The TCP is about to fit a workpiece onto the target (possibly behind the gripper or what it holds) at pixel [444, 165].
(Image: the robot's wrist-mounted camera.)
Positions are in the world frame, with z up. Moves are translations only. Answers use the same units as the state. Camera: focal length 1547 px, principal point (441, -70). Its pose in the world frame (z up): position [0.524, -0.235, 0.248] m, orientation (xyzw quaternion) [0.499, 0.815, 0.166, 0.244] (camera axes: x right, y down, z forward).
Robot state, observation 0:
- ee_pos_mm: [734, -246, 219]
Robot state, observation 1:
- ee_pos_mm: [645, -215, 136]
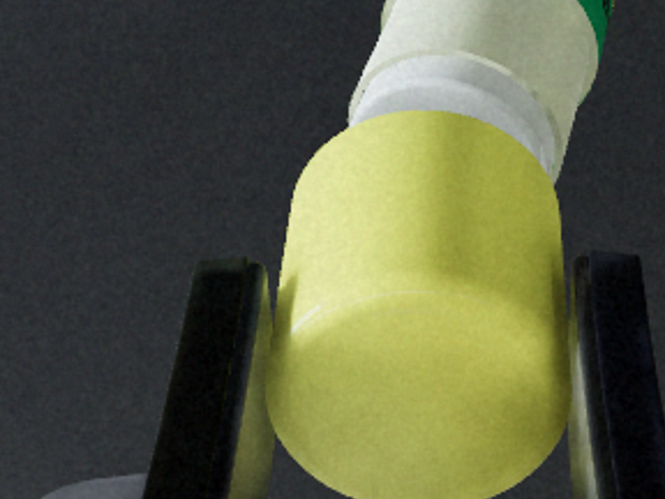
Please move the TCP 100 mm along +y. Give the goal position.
[645, -115, 136]
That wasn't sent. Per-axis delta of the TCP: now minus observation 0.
[-89, 31, -83]
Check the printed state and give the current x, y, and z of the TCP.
[645, -215, 136]
